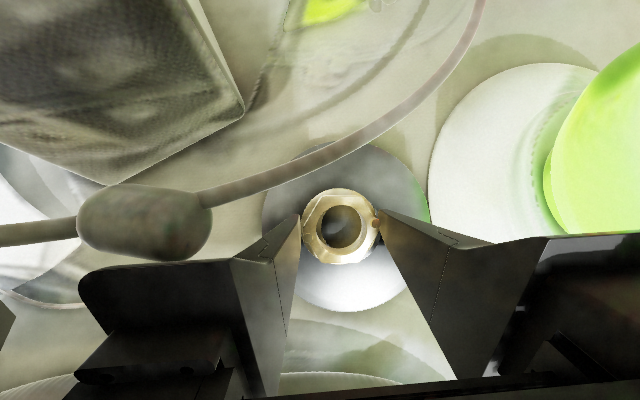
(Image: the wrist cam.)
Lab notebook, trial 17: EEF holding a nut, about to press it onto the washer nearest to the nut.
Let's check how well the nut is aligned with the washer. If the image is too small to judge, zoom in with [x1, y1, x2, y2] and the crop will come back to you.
[240, 150, 410, 320]
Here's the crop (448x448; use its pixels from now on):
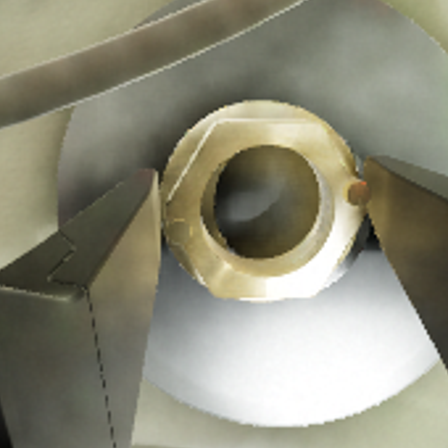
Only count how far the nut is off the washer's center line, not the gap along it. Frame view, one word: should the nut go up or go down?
down
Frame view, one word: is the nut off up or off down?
up
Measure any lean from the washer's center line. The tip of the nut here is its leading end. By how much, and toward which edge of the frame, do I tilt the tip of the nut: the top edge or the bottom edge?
10.2° toward the bottom edge
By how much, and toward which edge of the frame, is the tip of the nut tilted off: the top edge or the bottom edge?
10.2° toward the top edge
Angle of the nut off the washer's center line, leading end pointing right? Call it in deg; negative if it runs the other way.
-0.1
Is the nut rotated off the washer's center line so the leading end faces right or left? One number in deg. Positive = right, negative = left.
-0.1
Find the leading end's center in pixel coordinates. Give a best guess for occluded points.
(259, 199)
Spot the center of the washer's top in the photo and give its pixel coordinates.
(281, 204)
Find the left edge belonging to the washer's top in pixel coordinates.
(187, 204)
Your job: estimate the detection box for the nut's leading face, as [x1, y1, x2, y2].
[160, 101, 356, 295]
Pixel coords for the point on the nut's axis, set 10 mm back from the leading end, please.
(266, 210)
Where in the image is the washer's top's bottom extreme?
(282, 300)
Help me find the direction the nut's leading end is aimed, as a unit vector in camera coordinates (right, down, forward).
[-0.05, -0.09, 0.99]
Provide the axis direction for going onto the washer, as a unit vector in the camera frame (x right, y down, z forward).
[-0.05, 0.08, 1.00]
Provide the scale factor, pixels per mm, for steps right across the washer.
4.1
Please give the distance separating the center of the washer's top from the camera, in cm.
12.2 cm
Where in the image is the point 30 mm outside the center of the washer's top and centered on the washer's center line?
(312, 214)
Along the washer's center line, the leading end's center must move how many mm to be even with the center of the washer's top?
Hard to tell from nearly end-on: roughly 1 to 14 mm. A side view would settle it.
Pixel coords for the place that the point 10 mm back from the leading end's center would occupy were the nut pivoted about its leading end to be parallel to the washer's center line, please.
(266, 202)
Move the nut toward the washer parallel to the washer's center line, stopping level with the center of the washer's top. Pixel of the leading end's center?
(256, 198)
